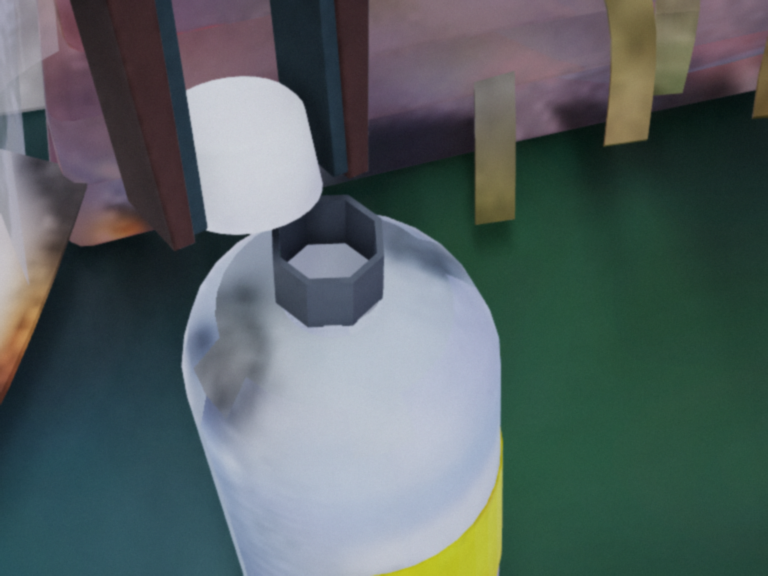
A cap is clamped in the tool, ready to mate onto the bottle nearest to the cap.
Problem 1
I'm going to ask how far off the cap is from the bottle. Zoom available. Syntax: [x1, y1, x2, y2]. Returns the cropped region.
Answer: [50, 60, 430, 440]
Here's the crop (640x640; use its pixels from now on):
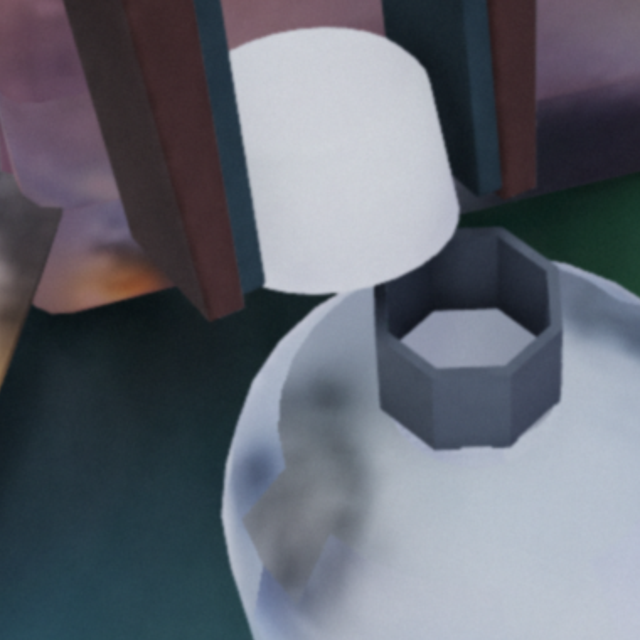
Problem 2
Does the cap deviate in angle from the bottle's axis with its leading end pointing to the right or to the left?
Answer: Right
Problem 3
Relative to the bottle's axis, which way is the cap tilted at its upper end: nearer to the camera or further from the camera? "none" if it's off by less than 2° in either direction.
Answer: Further
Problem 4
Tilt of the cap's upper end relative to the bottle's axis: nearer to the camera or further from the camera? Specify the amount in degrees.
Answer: Further, 18.4°
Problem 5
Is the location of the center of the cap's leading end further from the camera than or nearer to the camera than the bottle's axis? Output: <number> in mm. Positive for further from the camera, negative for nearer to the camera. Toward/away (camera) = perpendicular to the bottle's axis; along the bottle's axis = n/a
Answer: 6
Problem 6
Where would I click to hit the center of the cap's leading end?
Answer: (338,224)
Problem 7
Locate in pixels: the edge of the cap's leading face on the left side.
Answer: (217,239)
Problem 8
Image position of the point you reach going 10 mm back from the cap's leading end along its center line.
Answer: (325,150)
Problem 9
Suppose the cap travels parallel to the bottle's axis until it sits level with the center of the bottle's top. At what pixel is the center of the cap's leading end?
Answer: (342,268)
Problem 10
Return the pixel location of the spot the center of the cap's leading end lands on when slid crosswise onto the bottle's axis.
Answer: (467,256)
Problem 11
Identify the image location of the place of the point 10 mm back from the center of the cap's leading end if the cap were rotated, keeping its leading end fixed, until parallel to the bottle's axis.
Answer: (333,168)
